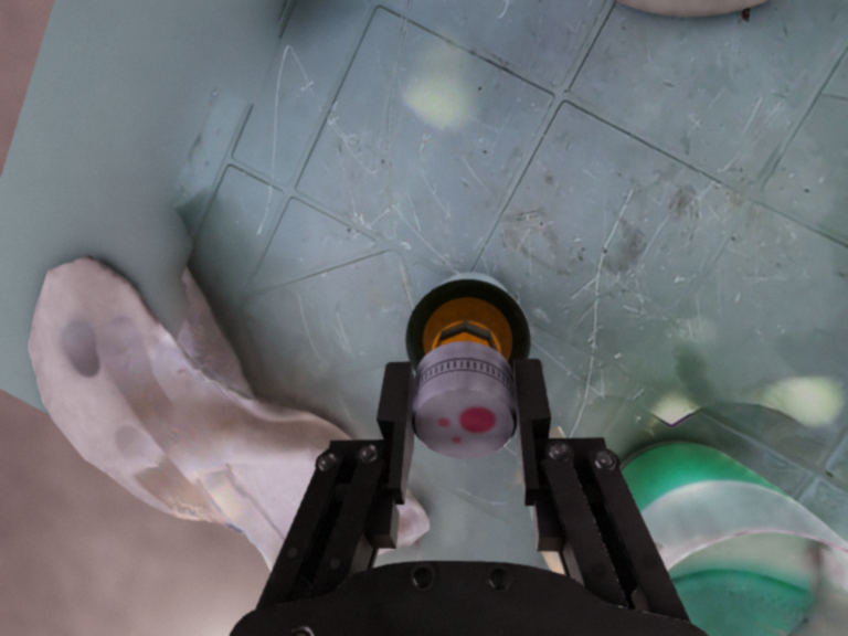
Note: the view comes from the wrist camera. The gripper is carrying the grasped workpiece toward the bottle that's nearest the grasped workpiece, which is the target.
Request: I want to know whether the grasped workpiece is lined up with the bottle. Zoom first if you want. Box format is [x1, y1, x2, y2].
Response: [380, 280, 560, 460]
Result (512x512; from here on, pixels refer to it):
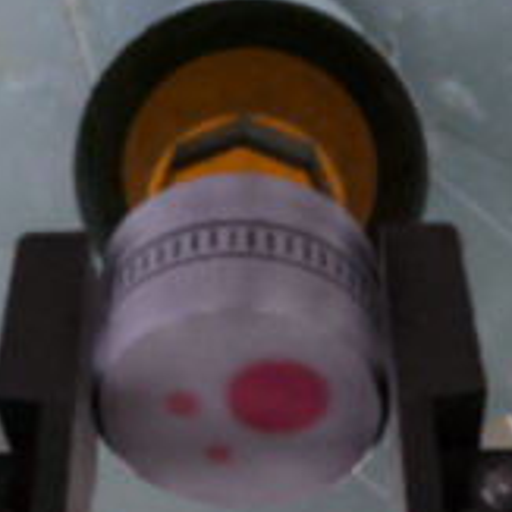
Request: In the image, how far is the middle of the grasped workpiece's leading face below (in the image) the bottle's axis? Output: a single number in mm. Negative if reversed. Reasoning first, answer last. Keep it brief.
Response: Leading end at (239, 284), bottle at (242, 237)
Gap along the axis ≈ 14.2 mm
Pushed straight on, it lands at (242, 251)
Its miss has a component of 13.6 px down in the image
Scale that way ≈ 8.47 px/mm
Offset = 13.6 / 8.47 = 1.6 mm
Answer: 1.6
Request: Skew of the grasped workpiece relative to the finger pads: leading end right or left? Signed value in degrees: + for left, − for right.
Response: 0
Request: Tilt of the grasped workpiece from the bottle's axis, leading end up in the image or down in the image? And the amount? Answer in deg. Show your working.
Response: Leading end at (239, 284)
10 mm back along its center line: (239, 350)
If it were straight, that would be at (236, 311)
The difference has a component of 42.2 px down in the image
At about 9.8 px/mm, that's 42.2 / 9.8 = 4.3 mm
Its rear end leans asin(4.3 / 10) = 25° that way, so its leading end points up in the image
Answer: up, 25°
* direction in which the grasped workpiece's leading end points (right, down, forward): [0.07, -0.55, 0.83]
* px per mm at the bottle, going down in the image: 8.5
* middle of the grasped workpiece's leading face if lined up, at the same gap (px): (238, 269)
